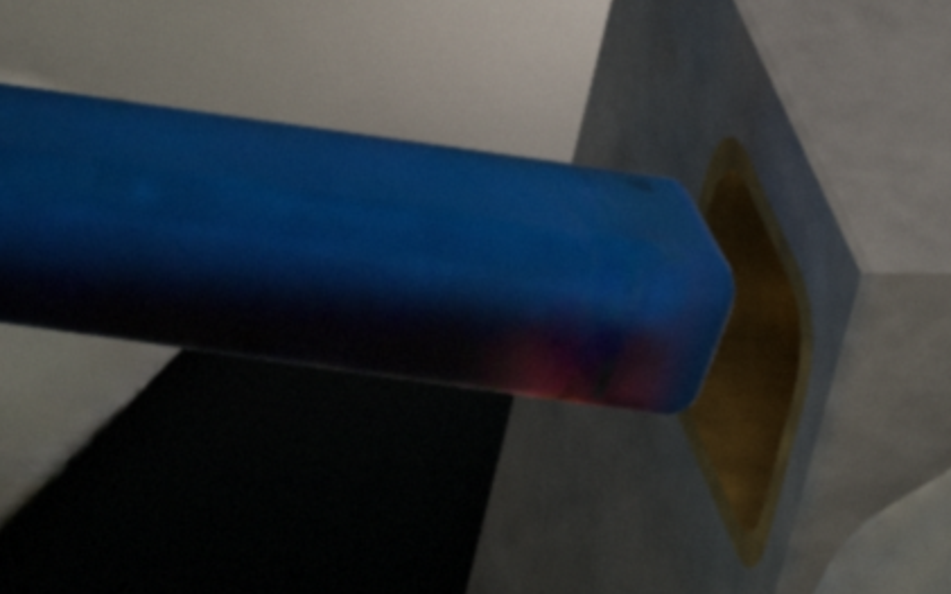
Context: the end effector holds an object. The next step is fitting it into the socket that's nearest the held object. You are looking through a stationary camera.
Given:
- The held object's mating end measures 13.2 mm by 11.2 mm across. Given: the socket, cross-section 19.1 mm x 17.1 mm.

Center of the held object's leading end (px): [698, 299]
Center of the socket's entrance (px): [738, 346]
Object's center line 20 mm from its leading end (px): [399, 257]
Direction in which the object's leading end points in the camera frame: [0.90, 0.13, 0.42]

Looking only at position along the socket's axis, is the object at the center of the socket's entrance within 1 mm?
No
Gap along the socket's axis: 4.3 mm
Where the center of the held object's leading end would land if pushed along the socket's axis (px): [764, 299]
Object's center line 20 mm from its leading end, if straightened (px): [383, 296]

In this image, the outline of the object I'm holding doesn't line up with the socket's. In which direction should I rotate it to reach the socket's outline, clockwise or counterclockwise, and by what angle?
Clockwise, 6°.

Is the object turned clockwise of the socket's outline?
No.

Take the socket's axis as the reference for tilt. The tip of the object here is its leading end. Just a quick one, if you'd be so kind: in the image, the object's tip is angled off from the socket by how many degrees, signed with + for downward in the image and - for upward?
+7°

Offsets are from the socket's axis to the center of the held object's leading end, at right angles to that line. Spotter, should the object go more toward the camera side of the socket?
No

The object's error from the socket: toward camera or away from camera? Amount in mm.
Toward camera, 4.5 mm.

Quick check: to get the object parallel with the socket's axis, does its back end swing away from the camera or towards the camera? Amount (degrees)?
7 degrees away

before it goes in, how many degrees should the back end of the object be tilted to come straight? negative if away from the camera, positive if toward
-7°
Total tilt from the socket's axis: 9 degrees
